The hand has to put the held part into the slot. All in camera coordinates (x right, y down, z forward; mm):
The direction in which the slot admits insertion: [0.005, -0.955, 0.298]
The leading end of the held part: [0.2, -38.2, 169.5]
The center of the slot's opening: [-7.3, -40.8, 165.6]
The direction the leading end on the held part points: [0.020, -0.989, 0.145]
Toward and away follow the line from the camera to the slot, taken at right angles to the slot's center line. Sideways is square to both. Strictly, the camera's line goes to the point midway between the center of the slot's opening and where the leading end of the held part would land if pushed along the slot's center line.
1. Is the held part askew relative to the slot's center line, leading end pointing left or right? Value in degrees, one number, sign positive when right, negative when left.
1
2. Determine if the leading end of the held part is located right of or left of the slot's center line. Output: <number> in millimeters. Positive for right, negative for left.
7.6
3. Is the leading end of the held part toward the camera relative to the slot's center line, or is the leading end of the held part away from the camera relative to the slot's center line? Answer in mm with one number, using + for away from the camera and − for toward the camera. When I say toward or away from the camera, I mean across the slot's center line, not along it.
4.3
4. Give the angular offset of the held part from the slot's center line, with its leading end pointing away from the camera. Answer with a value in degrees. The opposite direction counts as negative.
-9
